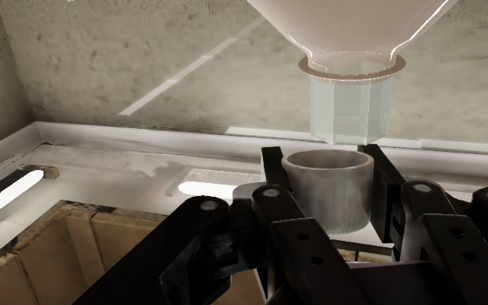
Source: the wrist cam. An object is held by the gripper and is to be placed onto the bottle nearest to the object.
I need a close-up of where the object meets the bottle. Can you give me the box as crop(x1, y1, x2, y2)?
crop(250, 100, 430, 280)
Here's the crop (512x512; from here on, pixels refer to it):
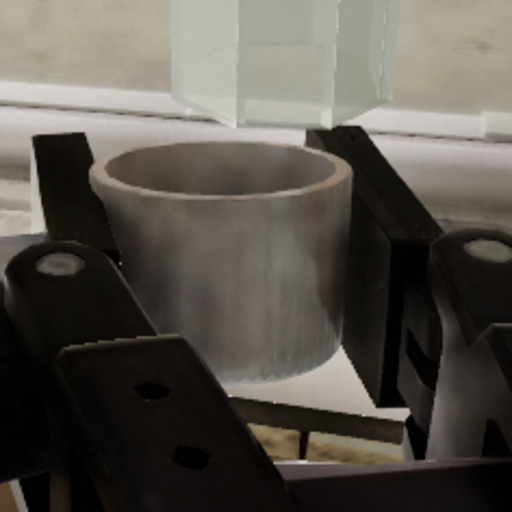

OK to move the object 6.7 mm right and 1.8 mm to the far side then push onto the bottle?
No. Tilt the object's tail end 15° to the far side, pivoting on its leading end. Then make that move, and slide it straight on.

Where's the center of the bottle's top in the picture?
(276, 81)

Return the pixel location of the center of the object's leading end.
(218, 164)

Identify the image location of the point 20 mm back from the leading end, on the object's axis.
(216, 316)

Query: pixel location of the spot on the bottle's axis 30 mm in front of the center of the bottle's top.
(268, 288)

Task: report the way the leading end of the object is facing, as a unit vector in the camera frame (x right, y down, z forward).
[-0.03, -0.97, -0.23]

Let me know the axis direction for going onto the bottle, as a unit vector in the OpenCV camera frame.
[-0.08, -0.88, -0.46]

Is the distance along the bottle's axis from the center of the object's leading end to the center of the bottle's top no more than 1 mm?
no

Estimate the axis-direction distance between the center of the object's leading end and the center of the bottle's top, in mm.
10.6 mm

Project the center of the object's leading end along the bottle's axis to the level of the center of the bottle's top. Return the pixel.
(219, 86)

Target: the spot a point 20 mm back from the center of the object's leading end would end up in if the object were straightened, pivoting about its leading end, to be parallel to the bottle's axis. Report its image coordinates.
(216, 297)

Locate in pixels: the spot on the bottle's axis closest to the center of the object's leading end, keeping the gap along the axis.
(273, 159)
